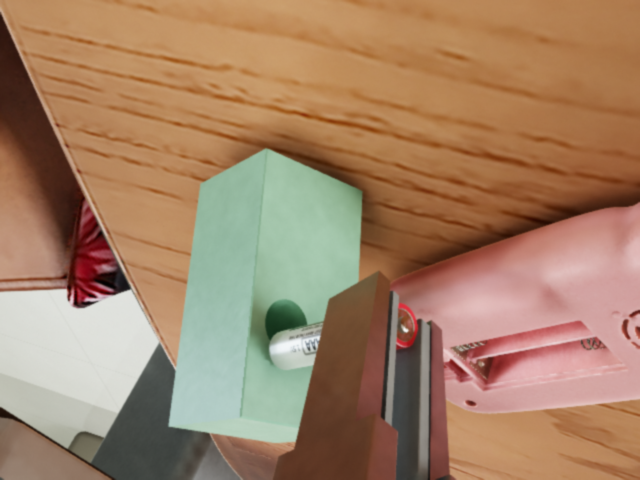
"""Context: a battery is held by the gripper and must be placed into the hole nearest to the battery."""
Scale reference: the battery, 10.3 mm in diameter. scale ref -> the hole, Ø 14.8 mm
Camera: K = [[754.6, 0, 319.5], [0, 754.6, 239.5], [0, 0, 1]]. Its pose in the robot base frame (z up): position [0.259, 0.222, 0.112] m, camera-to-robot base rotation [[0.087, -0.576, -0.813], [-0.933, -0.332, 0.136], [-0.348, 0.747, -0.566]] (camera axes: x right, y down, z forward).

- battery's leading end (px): [283, 350]
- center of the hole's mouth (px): [286, 325]
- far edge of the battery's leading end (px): [297, 347]
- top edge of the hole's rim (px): [280, 299]
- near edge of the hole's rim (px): [265, 330]
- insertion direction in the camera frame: [-0.66, 0.24, 0.72]
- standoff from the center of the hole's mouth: 1.3 mm
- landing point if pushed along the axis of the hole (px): [280, 351]
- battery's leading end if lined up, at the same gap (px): [289, 325]

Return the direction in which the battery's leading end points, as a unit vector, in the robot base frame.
[-0.77, 0.63, 0.00]

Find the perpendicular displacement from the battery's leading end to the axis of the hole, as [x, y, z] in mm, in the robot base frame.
[0.9, 1.1, -7.4]

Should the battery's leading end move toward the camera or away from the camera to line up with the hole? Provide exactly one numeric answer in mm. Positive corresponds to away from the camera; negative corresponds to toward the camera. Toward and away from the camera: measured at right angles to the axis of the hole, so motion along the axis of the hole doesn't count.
+4.2

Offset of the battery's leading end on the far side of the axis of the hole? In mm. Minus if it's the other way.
-4.2

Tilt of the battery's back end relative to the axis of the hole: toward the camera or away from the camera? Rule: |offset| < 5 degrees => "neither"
neither

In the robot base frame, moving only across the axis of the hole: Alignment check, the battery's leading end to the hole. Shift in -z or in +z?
-z
